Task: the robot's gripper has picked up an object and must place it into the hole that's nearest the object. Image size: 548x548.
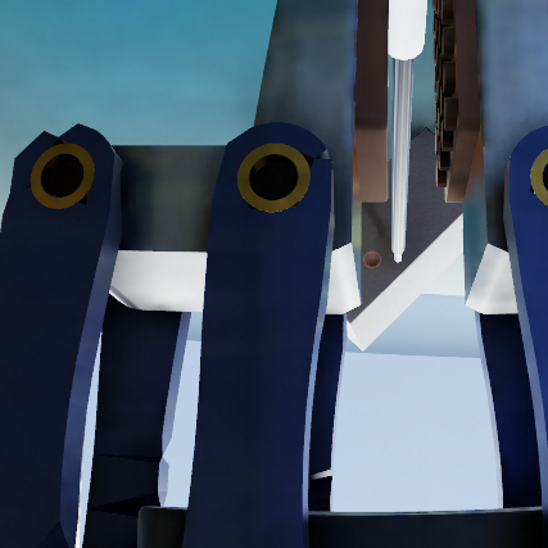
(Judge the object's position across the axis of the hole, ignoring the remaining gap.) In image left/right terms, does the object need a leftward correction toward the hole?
Yes
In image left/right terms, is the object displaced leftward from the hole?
No
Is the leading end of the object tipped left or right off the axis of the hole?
left
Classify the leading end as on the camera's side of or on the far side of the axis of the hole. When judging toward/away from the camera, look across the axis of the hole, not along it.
camera's side
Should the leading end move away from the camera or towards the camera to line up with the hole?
away
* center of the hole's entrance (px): [372, 259]
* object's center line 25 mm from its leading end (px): [398, 230]
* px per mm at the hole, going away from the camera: 2.9
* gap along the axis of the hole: 1.7 mm
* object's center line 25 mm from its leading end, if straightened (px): [392, 230]
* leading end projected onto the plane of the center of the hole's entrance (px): [398, 260]
